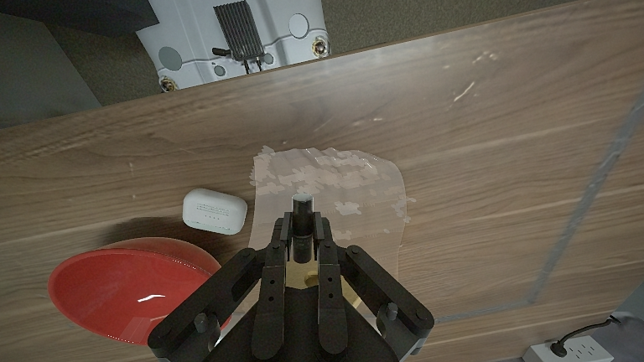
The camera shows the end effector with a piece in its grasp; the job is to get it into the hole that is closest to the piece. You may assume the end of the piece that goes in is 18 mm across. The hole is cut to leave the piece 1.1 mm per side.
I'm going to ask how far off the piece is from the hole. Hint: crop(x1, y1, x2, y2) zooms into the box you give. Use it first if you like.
crop(210, 170, 360, 320)
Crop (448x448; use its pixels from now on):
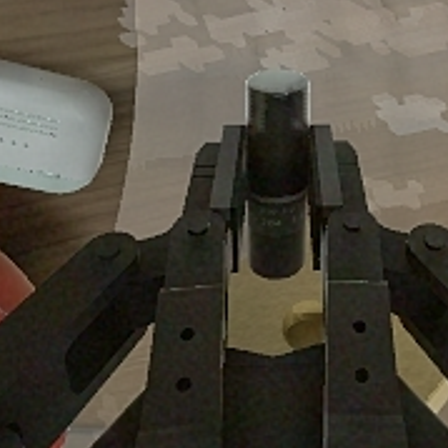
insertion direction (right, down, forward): [-0.07, 0.89, 0.46]
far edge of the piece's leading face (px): (279, 242)
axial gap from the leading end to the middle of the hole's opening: 31.8 mm
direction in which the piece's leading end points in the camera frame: [-0.04, 0.95, 0.30]
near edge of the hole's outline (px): (310, 354)
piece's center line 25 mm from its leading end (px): (277, 192)
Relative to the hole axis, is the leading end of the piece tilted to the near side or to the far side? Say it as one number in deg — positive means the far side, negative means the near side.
-10
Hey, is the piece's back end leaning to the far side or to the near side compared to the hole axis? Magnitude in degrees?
far side, 10°
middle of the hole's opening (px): (311, 326)
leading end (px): (276, 261)
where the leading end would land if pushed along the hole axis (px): (274, 326)
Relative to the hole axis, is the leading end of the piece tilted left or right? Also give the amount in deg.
right, 2°
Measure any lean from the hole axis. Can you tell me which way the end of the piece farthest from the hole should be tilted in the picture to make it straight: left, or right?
Right
